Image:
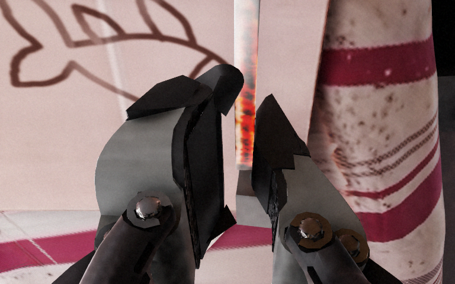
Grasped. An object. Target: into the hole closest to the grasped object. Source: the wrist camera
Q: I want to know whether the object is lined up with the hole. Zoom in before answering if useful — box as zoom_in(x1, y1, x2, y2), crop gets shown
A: zoom_in(200, 110, 310, 220)
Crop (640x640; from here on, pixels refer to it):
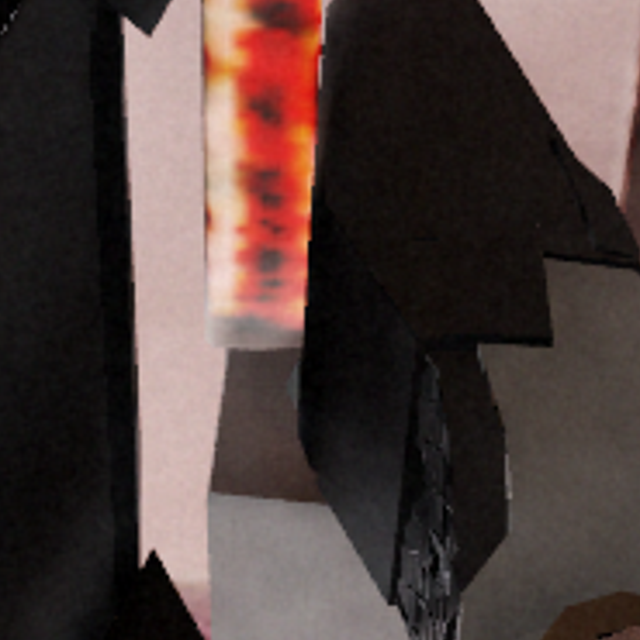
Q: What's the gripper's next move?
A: Tilt the object's rear end 8.2° towards the camera, pivoting on its leading end. Shift the object 7.1 mm right and 1.8 mm away from the camera. Then push it straight in.
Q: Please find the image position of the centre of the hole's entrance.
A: (368, 387)
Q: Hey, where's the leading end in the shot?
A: (257, 344)
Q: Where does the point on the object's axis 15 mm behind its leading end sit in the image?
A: (259, 176)
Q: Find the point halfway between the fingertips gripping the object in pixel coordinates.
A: (262, 24)
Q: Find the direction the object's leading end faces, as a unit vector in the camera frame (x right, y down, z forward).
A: [0.02, 0.70, 0.71]
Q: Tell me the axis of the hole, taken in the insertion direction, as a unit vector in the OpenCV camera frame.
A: [0.03, 0.59, 0.81]
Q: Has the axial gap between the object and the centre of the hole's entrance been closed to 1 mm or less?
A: no
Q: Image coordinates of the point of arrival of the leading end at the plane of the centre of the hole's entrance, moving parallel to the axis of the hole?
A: (257, 406)
